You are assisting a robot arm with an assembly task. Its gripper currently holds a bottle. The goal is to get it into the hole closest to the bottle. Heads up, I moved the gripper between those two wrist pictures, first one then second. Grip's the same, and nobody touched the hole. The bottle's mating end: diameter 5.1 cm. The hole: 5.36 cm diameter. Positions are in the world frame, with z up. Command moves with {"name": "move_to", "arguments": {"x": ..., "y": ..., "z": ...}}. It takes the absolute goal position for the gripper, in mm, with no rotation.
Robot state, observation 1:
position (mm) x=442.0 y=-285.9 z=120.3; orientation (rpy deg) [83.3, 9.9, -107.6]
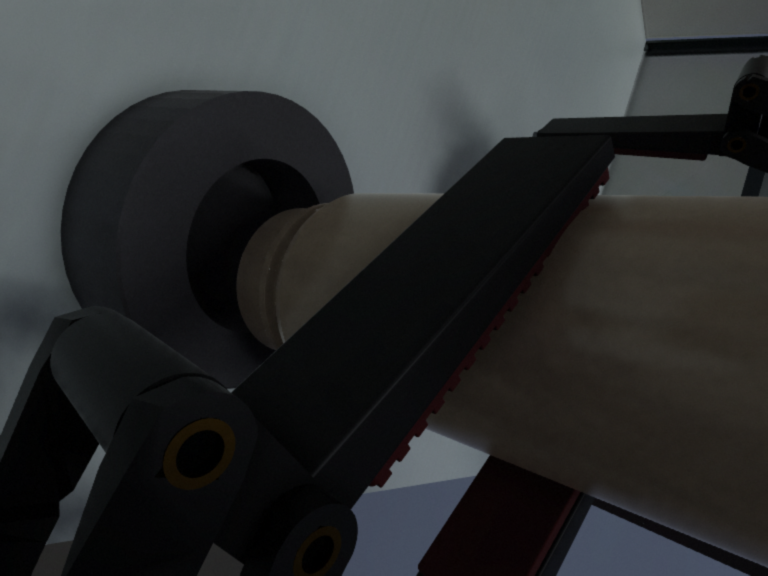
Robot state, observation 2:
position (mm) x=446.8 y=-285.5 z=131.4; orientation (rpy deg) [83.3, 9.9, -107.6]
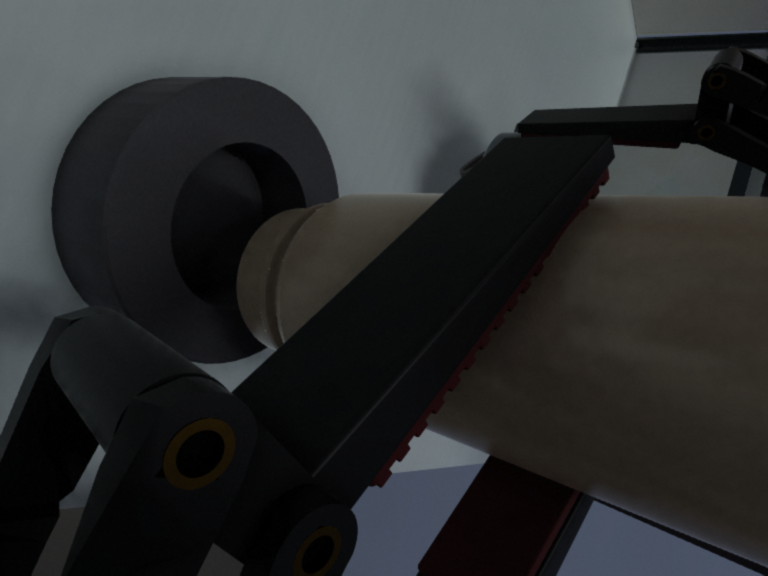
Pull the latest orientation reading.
[83.3, 9.9, -107.6]
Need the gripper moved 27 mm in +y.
{"name": "move_to", "arguments": {"x": 446.8, "y": -258.5, "z": 131.4}}
